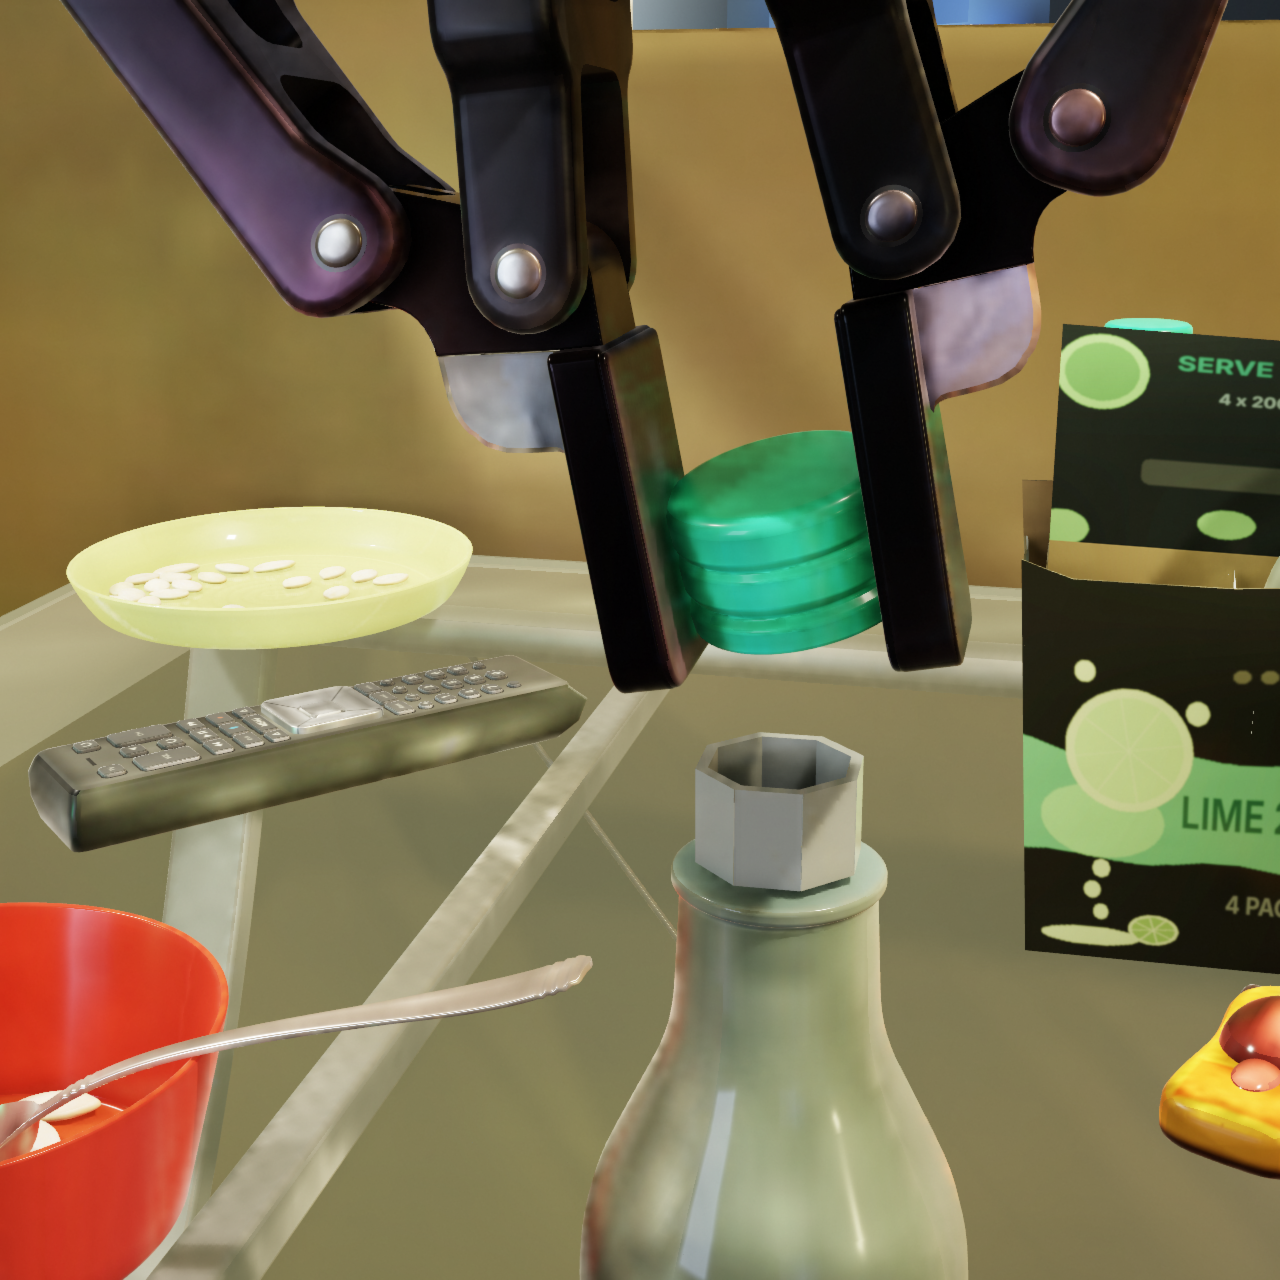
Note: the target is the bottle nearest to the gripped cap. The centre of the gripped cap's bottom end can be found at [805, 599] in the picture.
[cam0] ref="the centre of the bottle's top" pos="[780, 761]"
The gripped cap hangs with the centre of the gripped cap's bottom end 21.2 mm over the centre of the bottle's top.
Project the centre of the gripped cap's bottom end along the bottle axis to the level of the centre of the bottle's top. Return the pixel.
[801, 777]

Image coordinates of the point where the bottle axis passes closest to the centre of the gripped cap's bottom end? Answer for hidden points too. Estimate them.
[783, 587]

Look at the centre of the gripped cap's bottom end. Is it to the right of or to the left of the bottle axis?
right

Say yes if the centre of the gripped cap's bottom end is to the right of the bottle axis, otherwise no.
yes

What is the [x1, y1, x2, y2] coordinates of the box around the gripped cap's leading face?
[694, 547, 918, 656]

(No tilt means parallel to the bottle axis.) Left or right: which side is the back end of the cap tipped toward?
Left

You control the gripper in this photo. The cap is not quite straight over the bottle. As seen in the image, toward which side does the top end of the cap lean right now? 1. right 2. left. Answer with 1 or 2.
2

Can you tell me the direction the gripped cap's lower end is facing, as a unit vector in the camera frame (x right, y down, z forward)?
[0.25, 0.87, 0.42]

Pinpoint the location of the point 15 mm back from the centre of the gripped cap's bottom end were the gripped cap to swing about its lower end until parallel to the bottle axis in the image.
[807, 467]

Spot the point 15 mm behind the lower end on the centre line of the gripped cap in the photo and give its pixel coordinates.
[775, 477]

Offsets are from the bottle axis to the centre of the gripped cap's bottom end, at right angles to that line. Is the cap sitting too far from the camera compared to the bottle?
No

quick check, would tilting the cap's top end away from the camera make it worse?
no

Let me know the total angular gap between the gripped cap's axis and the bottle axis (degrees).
16°
